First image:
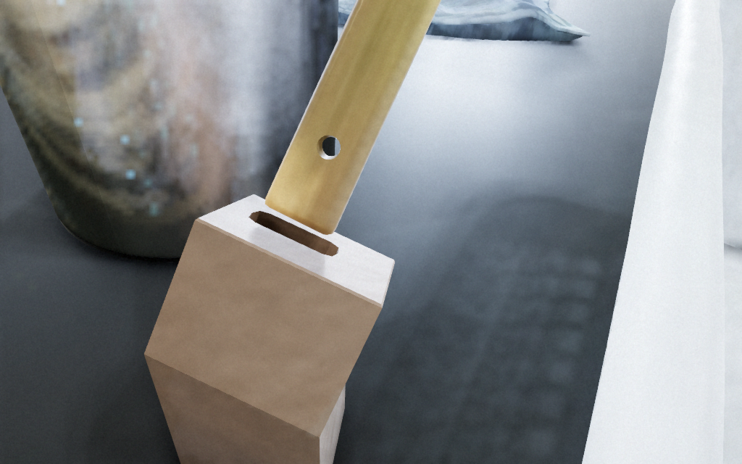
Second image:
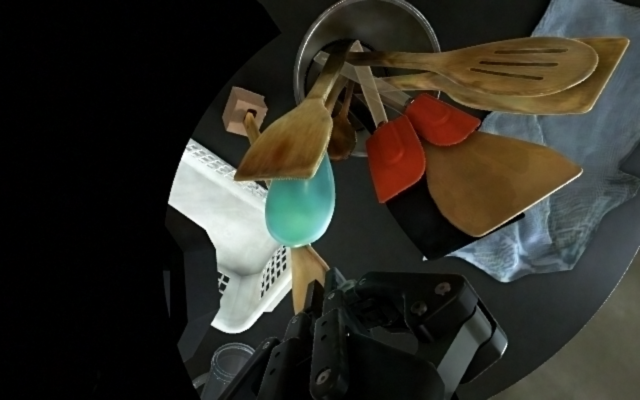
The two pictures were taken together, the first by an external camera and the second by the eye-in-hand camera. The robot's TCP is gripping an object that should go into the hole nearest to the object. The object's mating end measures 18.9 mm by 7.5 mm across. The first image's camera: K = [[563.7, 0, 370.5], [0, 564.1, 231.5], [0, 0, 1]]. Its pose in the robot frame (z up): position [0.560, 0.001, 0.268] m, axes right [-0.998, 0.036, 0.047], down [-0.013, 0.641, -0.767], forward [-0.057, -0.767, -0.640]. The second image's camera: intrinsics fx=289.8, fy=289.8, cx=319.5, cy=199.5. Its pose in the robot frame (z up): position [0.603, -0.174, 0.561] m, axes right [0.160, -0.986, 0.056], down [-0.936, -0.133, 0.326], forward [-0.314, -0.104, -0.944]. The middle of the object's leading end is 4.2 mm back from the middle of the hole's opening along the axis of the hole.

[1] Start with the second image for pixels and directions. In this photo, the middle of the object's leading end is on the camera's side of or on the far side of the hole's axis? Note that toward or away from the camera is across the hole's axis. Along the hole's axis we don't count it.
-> camera's side
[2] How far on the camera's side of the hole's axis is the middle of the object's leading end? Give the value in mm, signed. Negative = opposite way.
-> +2.5
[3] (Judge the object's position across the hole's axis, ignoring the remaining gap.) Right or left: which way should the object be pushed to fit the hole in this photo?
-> It should be pushed to the right.
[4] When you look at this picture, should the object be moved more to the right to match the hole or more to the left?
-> right
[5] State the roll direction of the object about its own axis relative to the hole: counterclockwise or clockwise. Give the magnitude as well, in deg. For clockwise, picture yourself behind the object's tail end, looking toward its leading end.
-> 1° counterclockwise
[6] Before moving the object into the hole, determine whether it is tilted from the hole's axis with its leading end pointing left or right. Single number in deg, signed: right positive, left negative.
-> +1
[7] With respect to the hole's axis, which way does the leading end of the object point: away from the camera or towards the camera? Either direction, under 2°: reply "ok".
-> ok
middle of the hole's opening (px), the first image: (295, 232)
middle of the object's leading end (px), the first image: (297, 220)
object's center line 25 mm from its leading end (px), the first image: (339, 128)
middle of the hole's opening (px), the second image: (249, 117)
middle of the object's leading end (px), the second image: (247, 118)
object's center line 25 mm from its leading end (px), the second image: (251, 129)
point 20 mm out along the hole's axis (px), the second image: (253, 125)
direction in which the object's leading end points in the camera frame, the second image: [-0.35, -0.70, 0.62]
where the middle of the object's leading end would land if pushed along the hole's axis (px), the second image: (246, 116)
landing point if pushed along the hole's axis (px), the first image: (291, 235)
